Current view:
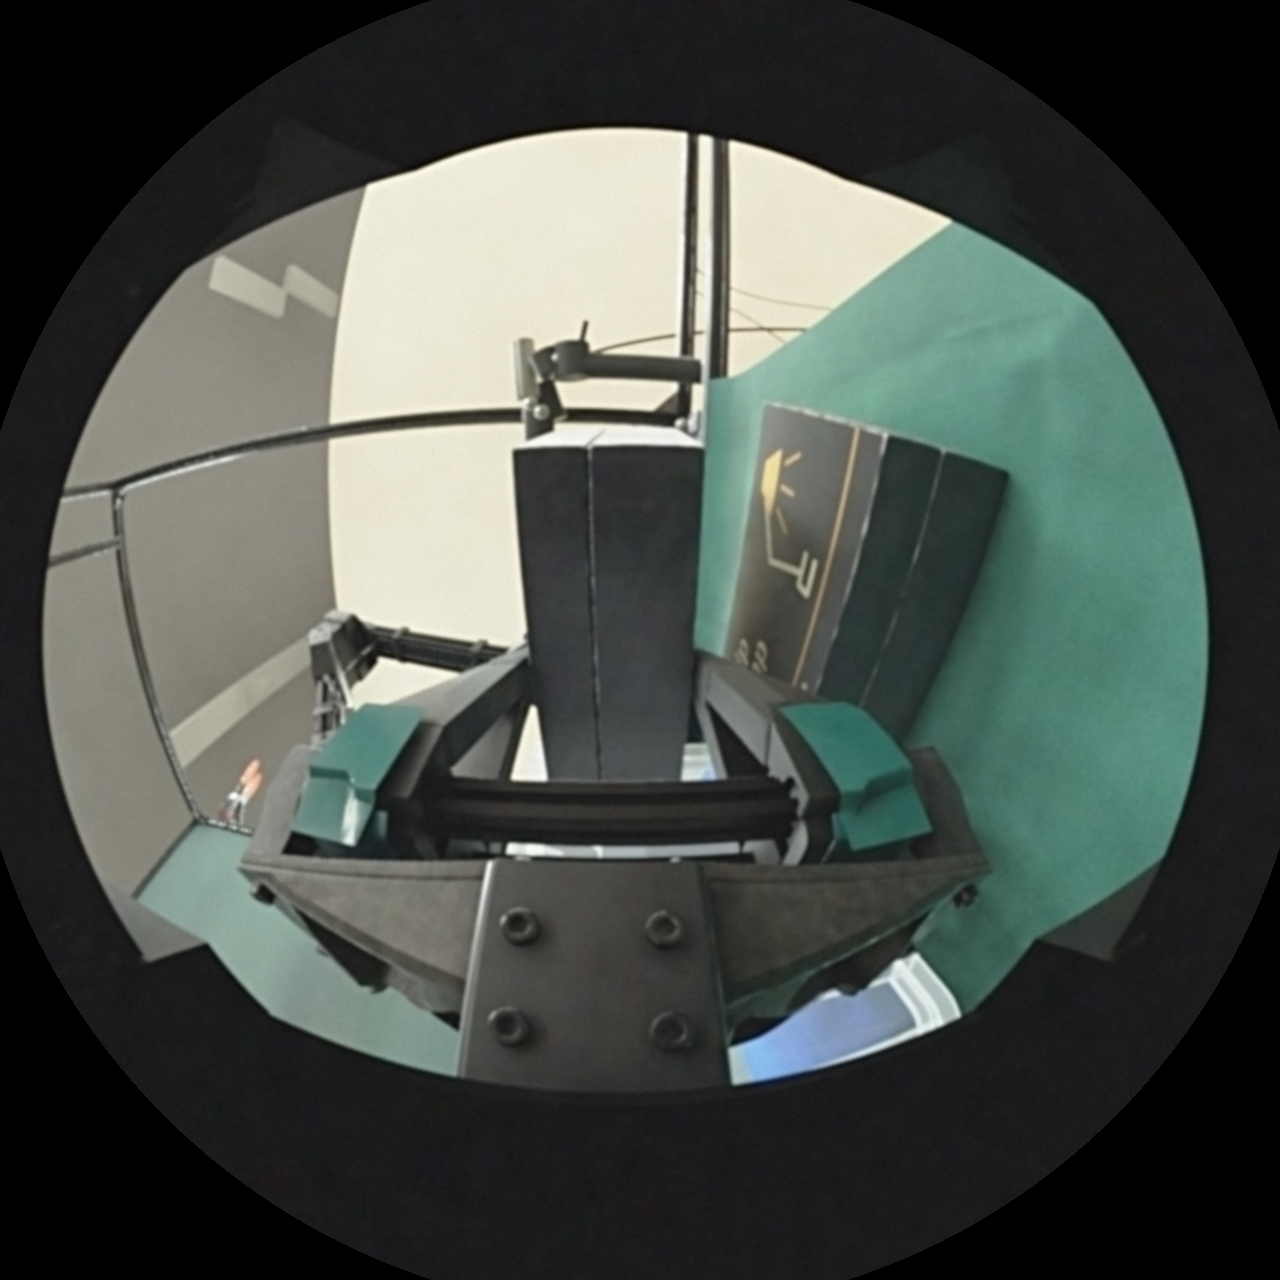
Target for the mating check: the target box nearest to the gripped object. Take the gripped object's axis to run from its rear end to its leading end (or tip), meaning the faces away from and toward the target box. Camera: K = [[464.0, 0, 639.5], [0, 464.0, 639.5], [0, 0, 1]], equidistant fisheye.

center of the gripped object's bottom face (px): (680, 615)
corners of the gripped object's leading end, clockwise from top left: (678, 429), (707, 446), (678, 818), (666, 694)
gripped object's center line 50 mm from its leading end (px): (556, 614)
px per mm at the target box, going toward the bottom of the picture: 2.6
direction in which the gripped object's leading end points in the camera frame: [1.00, 0.01, 0.01]
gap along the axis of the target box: 31.7 mm
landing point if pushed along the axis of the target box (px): (754, 616)
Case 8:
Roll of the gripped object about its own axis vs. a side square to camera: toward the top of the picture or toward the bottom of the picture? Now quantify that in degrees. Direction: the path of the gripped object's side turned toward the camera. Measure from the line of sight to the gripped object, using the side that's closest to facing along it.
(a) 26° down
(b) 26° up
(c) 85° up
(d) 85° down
a
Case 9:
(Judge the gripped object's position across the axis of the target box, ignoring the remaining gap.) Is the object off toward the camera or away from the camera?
away from the camera
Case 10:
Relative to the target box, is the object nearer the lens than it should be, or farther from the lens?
Farther
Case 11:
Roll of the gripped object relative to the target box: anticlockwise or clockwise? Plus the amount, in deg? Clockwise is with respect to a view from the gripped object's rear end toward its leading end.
anticlockwise, 4°
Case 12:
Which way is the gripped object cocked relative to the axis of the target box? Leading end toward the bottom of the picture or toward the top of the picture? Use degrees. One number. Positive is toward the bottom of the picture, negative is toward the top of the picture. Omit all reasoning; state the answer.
0
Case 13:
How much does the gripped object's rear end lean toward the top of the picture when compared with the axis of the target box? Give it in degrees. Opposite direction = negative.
0
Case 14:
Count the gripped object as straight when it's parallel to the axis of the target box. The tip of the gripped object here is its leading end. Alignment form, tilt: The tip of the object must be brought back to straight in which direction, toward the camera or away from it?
The tip must be brought back 6° away from the camera.
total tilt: 6°
